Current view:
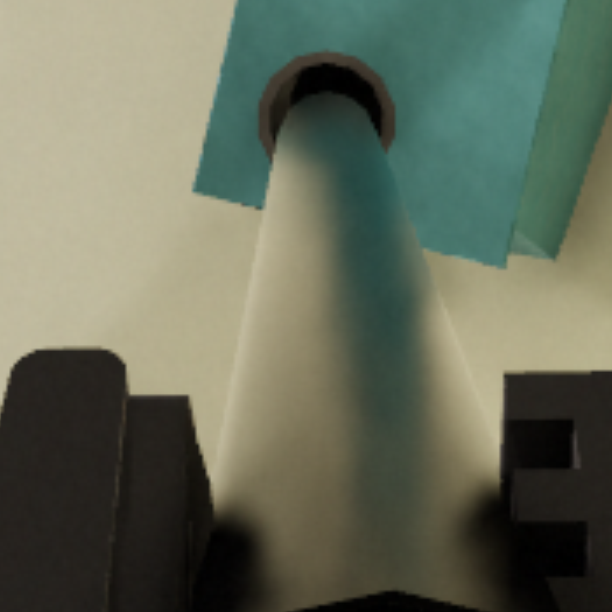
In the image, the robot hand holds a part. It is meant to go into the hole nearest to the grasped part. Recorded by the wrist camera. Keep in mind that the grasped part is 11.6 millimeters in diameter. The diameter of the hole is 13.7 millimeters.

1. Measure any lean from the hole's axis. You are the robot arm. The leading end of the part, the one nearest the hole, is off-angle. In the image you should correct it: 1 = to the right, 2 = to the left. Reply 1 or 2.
1
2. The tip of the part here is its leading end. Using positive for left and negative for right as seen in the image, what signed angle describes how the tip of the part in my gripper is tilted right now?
4.5°
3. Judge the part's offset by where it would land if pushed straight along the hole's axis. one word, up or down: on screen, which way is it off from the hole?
down
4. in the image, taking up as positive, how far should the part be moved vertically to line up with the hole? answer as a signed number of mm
+2.1 mm
